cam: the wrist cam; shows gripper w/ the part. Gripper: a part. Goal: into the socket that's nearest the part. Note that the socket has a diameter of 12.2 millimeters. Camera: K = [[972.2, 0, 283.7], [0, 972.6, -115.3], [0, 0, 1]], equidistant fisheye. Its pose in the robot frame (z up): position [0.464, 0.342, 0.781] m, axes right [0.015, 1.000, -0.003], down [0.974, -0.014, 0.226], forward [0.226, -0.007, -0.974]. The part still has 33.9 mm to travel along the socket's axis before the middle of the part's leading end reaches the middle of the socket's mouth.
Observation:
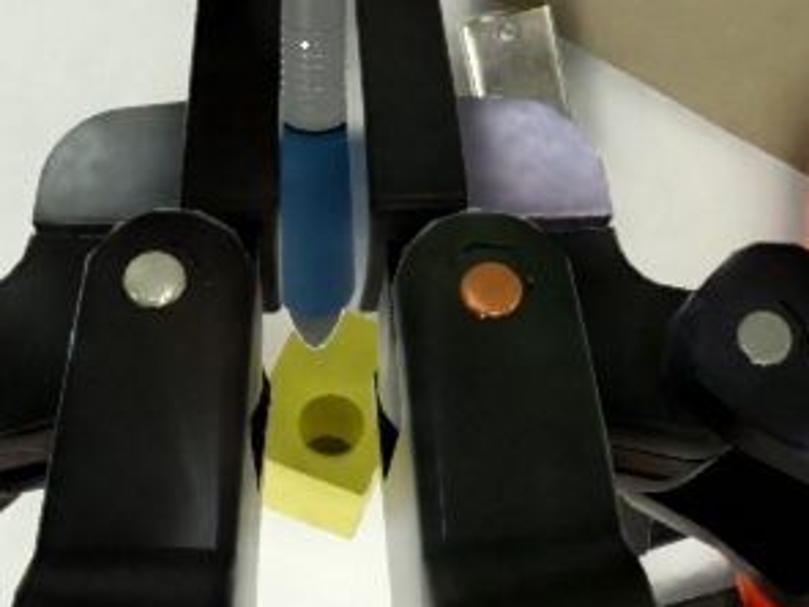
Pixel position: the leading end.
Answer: (315, 337)
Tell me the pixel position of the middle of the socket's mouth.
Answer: (331, 425)
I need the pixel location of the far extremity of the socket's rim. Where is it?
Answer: (332, 394)
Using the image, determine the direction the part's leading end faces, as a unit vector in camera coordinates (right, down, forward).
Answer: [0.02, 0.83, 0.56]
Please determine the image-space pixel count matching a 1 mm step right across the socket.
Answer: 5.6
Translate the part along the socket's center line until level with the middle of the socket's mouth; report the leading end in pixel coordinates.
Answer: (312, 405)
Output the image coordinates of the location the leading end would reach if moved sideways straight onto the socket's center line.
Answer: (337, 361)
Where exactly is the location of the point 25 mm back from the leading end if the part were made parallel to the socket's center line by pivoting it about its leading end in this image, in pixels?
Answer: (317, 267)
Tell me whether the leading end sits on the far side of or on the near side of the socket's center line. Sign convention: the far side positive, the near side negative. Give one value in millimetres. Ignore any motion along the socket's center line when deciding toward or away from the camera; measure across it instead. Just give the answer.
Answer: +3.7
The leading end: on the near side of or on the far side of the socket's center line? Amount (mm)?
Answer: 3.7 mm to the far side
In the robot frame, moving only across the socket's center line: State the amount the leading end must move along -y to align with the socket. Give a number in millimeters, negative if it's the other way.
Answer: -3.2
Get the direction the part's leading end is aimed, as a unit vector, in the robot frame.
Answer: [0.93, 0.00, -0.36]
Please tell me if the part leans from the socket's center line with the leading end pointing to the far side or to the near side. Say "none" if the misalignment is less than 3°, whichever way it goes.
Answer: Near side
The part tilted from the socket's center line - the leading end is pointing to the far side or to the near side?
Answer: Near side
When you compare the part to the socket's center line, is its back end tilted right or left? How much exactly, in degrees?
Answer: 1° left
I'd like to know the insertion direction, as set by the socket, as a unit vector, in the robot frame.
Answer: [0.88, 0.00, -0.47]
